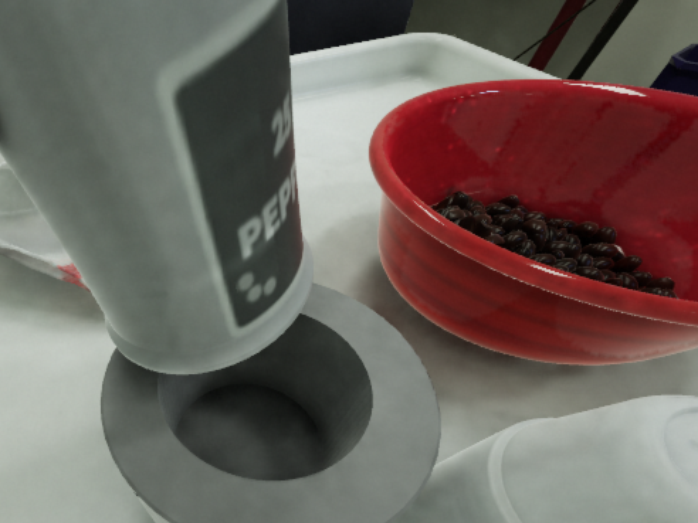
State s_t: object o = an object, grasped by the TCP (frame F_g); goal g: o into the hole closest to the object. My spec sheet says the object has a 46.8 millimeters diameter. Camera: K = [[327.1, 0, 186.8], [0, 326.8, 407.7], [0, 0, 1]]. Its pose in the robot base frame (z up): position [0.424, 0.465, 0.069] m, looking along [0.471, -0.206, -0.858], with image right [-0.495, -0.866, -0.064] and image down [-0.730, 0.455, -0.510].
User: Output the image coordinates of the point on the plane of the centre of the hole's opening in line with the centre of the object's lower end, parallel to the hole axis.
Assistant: (203, 334)

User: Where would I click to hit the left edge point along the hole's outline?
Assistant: (159, 372)

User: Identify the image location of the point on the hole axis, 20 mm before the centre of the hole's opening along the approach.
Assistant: (275, 316)

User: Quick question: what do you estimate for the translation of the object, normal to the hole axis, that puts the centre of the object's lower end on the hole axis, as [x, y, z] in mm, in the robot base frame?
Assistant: [-19.8, -4.0, 0.0]

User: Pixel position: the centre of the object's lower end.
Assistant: (202, 288)

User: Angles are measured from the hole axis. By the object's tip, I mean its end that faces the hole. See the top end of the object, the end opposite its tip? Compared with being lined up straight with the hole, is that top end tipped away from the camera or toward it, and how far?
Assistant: Toward the camera, 5 degrees.

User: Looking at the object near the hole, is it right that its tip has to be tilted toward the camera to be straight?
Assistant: Yes

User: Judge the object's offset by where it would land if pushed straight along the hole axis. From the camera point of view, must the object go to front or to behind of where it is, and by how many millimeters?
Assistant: To front, 13 mm

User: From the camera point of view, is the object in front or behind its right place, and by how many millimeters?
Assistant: Behind, 13 mm

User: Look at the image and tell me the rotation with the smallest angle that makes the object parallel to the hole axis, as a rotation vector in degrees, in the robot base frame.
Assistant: [13, -4, 0]

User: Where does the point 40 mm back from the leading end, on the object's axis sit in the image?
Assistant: (118, 43)

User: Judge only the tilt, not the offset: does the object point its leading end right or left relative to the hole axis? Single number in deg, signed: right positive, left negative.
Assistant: 13

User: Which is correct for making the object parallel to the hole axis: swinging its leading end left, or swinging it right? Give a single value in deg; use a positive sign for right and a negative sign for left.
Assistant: -13

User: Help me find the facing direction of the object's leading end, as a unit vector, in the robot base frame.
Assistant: [-0.08, -0.23, -0.97]

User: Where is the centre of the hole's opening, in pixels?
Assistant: (261, 379)

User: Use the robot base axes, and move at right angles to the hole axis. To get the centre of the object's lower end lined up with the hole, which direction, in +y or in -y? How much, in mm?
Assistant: -y, 4 mm

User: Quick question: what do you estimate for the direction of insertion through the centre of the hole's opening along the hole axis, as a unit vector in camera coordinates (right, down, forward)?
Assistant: [0.06, 0.51, 0.86]

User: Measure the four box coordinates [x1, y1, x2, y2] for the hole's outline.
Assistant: [158, 306, 372, 480]

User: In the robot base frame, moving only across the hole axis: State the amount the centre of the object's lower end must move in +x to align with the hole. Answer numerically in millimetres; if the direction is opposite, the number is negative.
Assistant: -20

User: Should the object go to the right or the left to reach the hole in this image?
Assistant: The right

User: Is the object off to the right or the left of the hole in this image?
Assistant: The left
